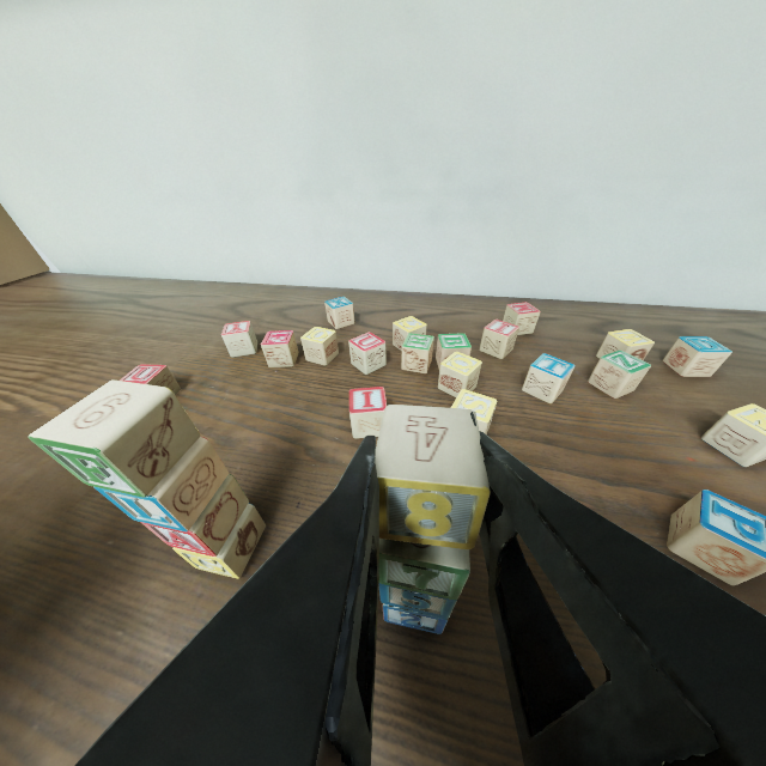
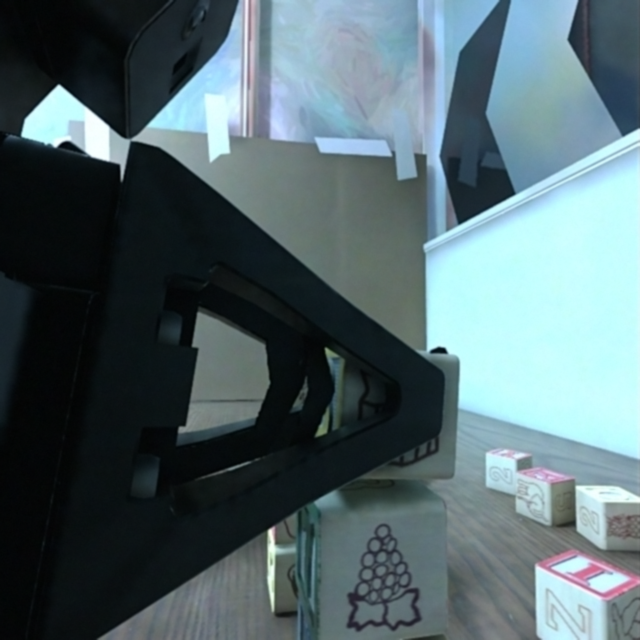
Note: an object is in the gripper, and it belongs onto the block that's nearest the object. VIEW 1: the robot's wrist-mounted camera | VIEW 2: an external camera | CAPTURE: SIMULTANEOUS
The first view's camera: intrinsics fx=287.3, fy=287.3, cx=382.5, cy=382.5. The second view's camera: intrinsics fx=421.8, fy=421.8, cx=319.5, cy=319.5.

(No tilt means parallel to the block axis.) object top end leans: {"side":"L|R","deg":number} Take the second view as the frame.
{"side":"R","deg":4.0}
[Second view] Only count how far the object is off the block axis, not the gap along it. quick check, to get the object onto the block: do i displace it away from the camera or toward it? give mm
toward the camera, 1 mm
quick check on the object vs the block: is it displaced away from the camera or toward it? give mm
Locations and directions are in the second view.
away from the camera, 1 mm
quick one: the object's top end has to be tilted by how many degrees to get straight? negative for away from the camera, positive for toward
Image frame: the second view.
+3.1°
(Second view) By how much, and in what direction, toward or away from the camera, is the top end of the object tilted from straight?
3.1° away from the camera
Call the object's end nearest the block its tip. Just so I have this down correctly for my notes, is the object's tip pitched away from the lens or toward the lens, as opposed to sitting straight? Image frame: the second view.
Toward
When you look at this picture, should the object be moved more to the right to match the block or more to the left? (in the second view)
left
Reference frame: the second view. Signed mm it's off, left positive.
-2 mm
